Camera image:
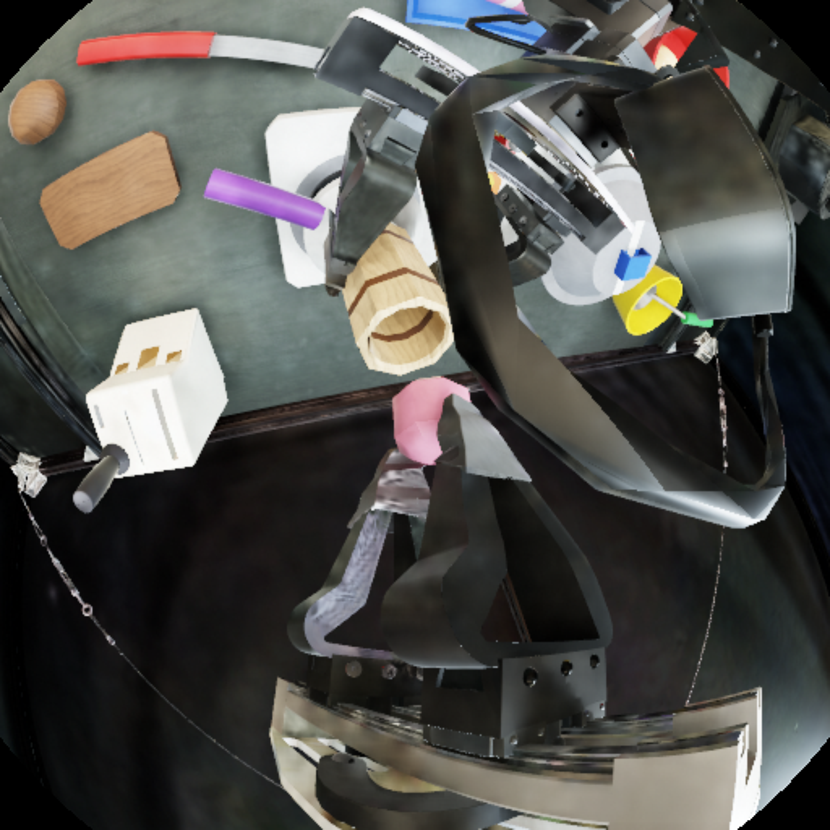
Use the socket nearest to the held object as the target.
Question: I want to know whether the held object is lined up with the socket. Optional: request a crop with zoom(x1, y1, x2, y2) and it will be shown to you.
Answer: zoom(270, 220, 540, 490)
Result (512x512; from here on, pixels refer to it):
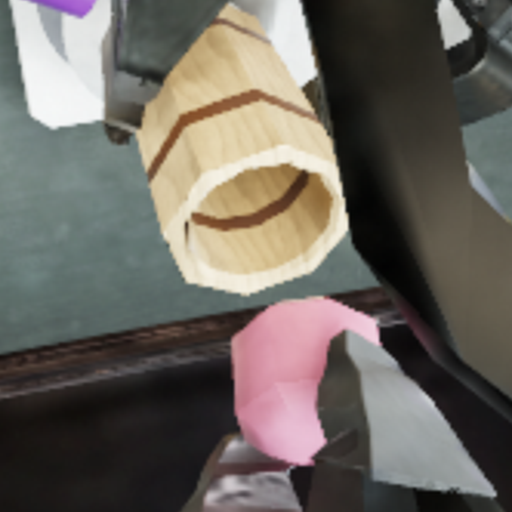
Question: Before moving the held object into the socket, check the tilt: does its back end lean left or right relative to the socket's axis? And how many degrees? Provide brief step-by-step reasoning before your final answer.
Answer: Leading end at x=303, y=327
20 mm back along its center line: x=314, y=416
If it were straight, that would be at x=337, y=412
The difference has a component of 22.8 px left
At about 5.52 px/mm, that's 22.8 / 5.52 = 4.1 mm
Its back end leans asin(4.1 / 20) = 12° that way, so its leading end points right
=> left, 12 degrees
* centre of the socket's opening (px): x=264, y=227
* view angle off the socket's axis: 47 degrees
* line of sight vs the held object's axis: 54 degrees
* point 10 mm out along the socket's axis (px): x=277, y=259
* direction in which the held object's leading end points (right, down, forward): [-0.07, -0.83, 0.55]
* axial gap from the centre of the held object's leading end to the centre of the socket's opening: 29.4 mm
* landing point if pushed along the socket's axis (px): x=262, y=226
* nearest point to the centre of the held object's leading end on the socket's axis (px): x=305, y=328
